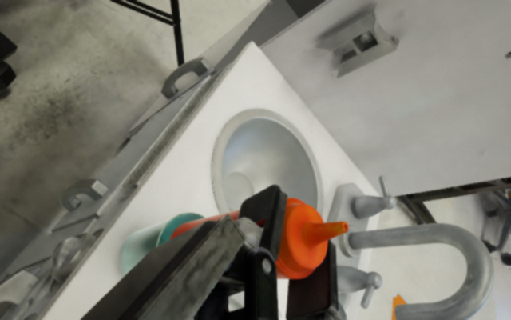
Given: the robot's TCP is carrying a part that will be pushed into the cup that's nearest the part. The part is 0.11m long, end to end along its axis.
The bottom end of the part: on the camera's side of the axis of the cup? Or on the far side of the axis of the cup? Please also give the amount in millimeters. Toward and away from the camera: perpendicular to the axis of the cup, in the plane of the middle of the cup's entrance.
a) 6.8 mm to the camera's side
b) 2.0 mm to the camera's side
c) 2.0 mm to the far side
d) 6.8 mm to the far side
b

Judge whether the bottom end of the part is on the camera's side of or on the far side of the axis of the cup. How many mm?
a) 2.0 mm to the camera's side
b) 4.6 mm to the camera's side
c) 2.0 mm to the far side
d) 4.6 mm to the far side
a

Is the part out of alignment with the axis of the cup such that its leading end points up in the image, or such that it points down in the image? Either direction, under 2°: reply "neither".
neither
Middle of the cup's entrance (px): [191, 250]
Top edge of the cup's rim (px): [189, 214]
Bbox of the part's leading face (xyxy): [166, 221, 214, 279]
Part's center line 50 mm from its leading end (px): [245, 243]
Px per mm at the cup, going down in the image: 1.7
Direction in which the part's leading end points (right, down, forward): [-0.67, 0.25, 0.70]
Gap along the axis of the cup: 4.1 mm
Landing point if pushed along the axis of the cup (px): [188, 250]
